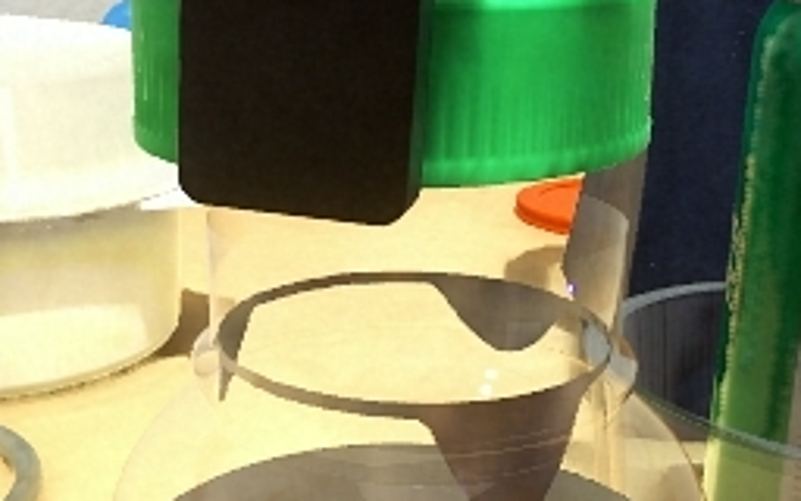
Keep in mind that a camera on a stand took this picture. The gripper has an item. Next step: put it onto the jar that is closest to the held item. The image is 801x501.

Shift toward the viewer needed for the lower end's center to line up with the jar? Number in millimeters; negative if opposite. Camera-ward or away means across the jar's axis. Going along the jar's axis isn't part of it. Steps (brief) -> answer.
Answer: Lower end at x=391, y=130, jar at x=413, y=343
Gap along the axis ≈ 27.0 mm
Pushed straight on, it lands at x=388, y=344
Its miss has a component of 2.2 px toward the viewer
Scale that way ≈ 2.73 px/mm
Offset = 2.2 / 2.73 = 0.8 mm
=> -0.8
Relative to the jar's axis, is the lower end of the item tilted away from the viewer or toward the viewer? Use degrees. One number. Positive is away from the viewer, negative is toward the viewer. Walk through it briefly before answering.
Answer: If it were straight, the item would be seen about 80° from end-on
It's seen about 79° from end-on
Its top leans 80 - 79 = 1° toward the viewer, so its lower end points away from the viewer
=> 1
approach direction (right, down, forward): [-0.01, 0.95, 0.32]
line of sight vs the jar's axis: 70°
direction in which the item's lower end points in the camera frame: [-0.01, 0.94, 0.34]
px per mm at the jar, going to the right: 7.9
